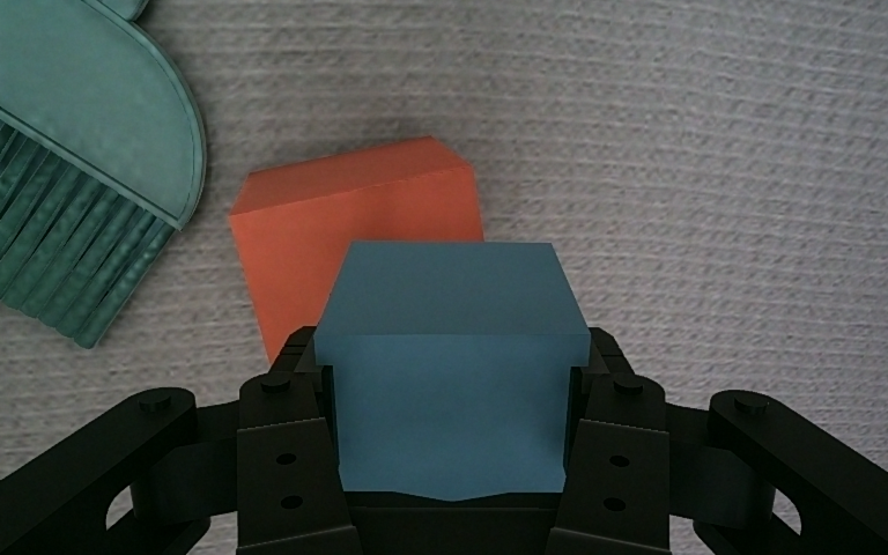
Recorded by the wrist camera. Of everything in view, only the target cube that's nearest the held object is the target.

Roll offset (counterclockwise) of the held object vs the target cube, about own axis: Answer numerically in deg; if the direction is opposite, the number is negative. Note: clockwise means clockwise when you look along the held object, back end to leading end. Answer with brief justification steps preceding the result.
Across its leading end, its midline runs from [355, 331] to [545, 332]
Matched to the target cube, that would run from [357, 345] to [545, 318]
So it's rolled about 9° clockwise
Final answer: -9

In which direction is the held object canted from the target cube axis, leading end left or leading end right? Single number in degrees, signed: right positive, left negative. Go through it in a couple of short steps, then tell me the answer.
Leading end at [450, 331]
50 mm back along its center line: [451, 447]
If it were straight, that would be at [501, 430]
The difference has a component of 53.2 px left
At about 5.16 px/mm, that's 53.2 / 5.16 = 10.3 mm
Its back end leans asin(10.3 / 50) = 12° that way, so its leading end points right
Final answer: 12

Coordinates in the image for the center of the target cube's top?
[377, 303]

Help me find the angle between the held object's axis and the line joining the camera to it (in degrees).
27

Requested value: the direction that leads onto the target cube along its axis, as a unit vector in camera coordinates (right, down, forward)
[-0.19, -0.31, 0.93]

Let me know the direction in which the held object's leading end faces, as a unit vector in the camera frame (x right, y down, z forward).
[0.01, -0.38, 0.93]

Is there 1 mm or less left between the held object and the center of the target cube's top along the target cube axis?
No

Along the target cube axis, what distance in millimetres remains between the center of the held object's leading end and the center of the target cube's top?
27.2 mm

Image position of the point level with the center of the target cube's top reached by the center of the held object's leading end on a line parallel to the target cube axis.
[432, 297]
